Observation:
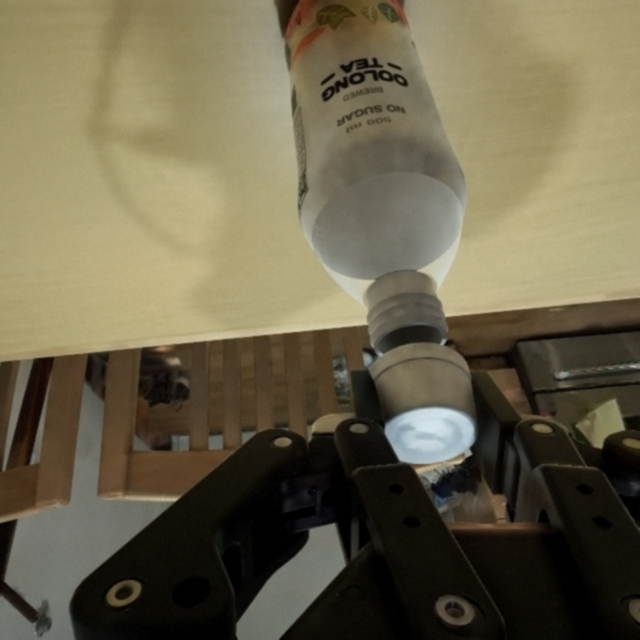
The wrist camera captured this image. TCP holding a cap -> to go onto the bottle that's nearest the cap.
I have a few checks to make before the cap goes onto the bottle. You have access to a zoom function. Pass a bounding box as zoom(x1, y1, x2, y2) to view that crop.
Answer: zoom(340, 300, 530, 490)
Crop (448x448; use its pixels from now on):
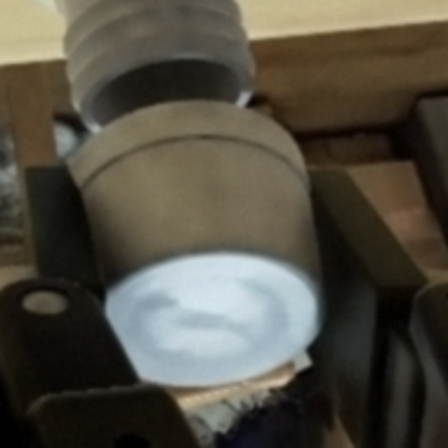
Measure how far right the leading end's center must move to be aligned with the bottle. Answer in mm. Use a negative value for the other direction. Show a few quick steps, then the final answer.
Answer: Leading end at (182, 183), bottle at (166, 100)
Gap along the axis ≈ 12.9 mm
Pushed straight on, it lands at (165, 104)
Its miss has a component of 1.0 px left
Scale that way ≈ 7.03 px/mm
Offset = 1.0 / 7.03 = 0.1 mm
So: 0.1
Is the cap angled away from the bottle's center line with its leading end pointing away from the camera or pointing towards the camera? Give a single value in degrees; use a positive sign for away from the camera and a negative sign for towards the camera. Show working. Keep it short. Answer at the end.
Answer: If it were straight, the cap would be seen about 64° from end-on
It's seen about 49° from end-on
Its tail end leans 64 - 49 = 15° towards the camera, so its leading end points away from the camera
So: 15
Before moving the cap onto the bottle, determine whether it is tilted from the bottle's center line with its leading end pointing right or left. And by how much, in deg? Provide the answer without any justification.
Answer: right, 2 degrees
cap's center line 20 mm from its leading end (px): (203, 302)
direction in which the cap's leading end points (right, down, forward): [0.01, -0.66, 0.75]
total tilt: 15 degrees
